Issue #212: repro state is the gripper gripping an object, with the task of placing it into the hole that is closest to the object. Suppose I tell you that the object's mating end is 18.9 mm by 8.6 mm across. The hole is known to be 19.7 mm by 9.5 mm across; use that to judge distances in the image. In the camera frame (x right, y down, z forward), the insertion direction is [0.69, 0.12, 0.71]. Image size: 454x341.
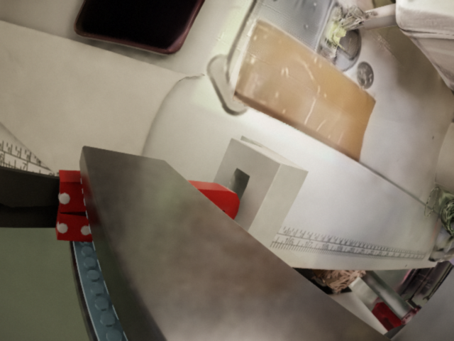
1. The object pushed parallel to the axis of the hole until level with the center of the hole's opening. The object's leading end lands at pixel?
x=233, y=208
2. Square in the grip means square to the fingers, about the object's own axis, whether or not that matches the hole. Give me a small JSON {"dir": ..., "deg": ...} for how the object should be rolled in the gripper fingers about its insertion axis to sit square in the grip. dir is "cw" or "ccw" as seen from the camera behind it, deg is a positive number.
{"dir": "cw", "deg": 7}
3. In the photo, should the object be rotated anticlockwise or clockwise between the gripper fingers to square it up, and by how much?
It should be rotated 7° clockwise between the fingers.
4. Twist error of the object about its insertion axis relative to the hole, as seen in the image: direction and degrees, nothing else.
counterclockwise 4°
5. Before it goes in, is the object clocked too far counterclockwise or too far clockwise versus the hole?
counterclockwise
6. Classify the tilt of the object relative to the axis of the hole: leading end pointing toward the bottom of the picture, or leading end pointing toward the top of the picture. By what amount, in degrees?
Up, 1°
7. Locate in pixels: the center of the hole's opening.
x=234, y=192
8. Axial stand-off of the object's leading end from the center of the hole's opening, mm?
1.3 mm
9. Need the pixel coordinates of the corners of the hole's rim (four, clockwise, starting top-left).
x=236, y=167, x=250, y=176, x=231, y=217, x=218, y=206
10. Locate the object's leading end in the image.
x=231, y=208
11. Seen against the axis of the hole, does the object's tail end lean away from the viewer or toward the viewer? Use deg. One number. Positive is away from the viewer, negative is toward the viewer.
-2
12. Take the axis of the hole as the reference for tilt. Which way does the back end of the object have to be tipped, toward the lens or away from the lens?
Away from the lens
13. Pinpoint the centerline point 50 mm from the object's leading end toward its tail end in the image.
x=114, y=207
